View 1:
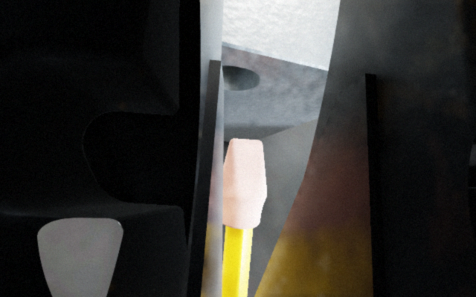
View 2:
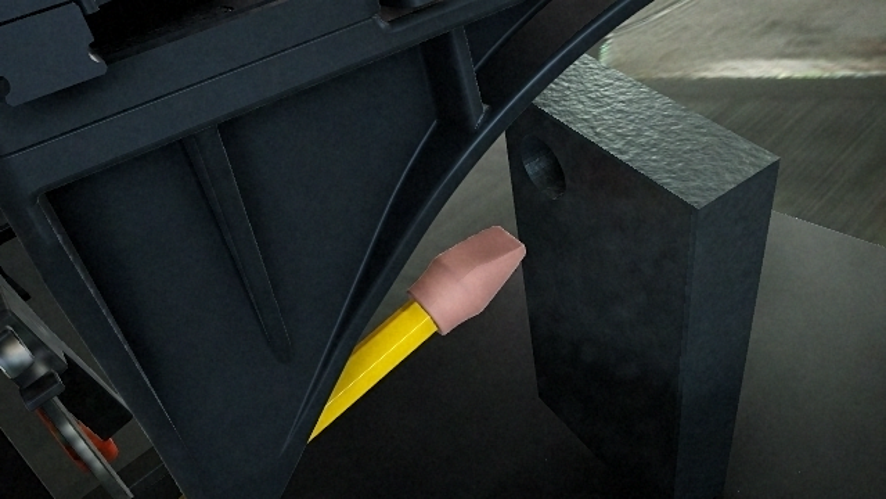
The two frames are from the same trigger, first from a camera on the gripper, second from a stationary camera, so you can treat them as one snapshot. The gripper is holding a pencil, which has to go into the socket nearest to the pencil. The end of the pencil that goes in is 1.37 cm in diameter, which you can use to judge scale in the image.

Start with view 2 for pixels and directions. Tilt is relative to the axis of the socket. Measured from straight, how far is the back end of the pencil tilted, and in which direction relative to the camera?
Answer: 7°, away from the camera
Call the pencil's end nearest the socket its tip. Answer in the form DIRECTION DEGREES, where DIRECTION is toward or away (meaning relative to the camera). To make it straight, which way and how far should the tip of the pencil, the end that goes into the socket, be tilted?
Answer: away 7
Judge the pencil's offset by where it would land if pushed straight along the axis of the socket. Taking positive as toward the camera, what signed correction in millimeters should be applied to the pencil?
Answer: -0.7 mm
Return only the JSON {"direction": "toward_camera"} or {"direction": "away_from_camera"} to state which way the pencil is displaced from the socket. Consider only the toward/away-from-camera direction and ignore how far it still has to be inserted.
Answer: {"direction": "toward_camera"}
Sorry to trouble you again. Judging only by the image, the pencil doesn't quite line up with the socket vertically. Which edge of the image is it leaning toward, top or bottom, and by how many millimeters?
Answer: Bottom, 9.1 mm
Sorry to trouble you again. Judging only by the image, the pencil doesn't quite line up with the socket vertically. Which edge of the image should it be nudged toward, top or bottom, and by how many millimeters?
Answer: Top, 9.1 mm
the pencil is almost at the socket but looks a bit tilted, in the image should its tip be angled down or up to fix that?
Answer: its tip should be angled down.
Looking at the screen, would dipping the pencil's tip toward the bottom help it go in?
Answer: Yes
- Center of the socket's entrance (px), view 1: [231, 79]
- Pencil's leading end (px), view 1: [246, 139]
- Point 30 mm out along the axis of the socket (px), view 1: [223, 201]
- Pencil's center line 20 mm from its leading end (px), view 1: [240, 210]
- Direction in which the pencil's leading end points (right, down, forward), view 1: [0.08, -0.99, -0.08]
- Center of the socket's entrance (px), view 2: [542, 167]
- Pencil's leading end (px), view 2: [512, 237]
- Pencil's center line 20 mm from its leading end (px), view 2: [436, 303]
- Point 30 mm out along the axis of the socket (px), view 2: [419, 237]
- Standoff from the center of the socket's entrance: 13.5 mm
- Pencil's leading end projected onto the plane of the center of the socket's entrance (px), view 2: [566, 205]
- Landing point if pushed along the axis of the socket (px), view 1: [249, 92]
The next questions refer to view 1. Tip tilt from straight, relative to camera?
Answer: 12° toward the camera.
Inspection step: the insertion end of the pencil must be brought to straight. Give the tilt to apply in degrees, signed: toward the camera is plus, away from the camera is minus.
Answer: -12°
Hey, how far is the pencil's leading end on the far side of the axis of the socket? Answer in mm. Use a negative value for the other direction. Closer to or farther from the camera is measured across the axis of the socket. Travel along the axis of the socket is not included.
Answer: 7.7
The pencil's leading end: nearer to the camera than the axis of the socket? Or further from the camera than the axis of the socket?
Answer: Further
